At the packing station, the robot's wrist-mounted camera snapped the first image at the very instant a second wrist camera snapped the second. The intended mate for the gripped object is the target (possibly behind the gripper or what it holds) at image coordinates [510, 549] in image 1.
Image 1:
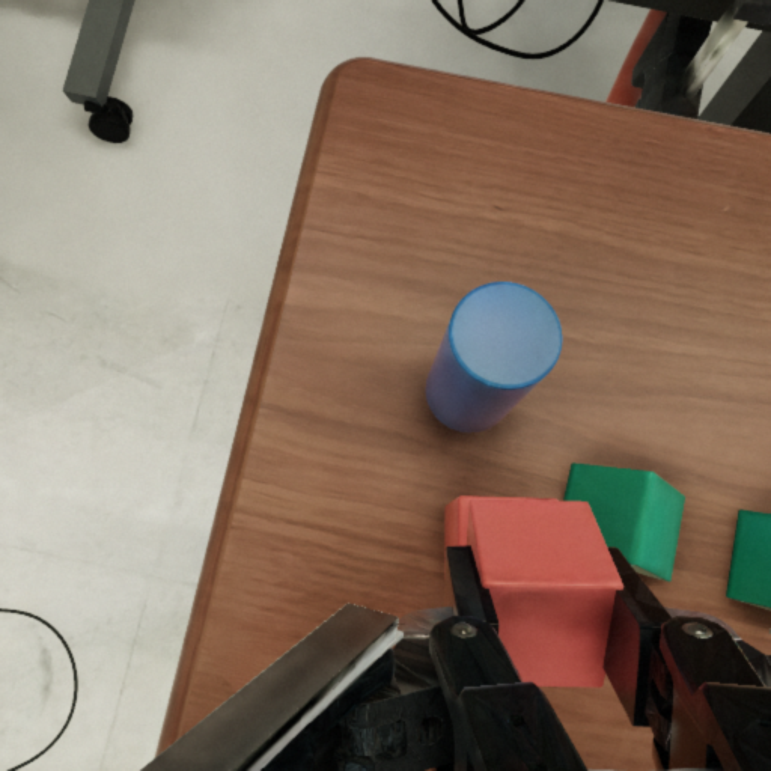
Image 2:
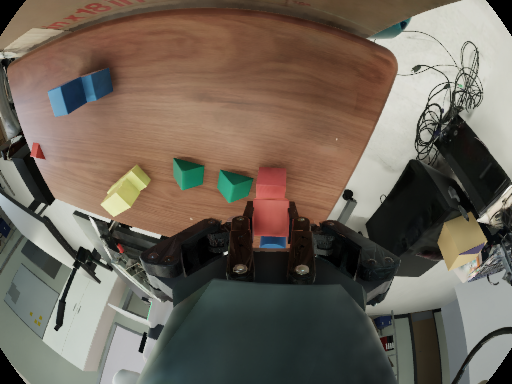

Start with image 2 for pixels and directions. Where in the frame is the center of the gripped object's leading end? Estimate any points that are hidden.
(270, 213)

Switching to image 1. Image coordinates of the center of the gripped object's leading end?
(522, 548)

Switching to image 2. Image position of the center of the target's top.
(270, 196)

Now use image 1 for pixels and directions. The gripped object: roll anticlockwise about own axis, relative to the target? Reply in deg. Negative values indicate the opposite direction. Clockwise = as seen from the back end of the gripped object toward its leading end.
1

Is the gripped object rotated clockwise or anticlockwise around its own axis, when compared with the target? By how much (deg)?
anticlockwise, 1°

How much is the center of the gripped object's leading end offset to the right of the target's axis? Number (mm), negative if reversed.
-1.9

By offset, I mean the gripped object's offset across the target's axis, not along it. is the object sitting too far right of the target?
no

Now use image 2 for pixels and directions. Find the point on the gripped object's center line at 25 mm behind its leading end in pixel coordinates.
(271, 217)

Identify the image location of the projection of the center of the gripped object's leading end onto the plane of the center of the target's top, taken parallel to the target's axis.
(272, 196)

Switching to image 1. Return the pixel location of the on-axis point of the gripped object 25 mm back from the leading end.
(541, 622)

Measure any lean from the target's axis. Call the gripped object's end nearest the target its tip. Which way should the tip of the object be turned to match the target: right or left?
Left

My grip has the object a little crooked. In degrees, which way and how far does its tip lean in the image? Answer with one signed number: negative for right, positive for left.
-3°

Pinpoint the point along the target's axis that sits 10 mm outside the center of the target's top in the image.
(518, 548)

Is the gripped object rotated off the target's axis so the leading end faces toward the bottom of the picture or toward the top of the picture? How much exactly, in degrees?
up, 41°

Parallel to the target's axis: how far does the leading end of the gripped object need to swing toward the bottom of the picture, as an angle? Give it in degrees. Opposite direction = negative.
41

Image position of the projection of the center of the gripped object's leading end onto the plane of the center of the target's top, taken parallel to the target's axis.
(503, 550)

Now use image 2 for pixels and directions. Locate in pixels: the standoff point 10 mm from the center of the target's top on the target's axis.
(269, 203)

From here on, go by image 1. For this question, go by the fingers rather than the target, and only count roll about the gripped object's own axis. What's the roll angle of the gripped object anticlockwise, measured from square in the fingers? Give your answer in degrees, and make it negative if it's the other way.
-1

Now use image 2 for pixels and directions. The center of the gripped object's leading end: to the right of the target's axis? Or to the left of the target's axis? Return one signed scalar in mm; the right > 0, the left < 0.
1.9

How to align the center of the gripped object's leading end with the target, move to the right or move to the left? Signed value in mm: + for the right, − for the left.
-1.9
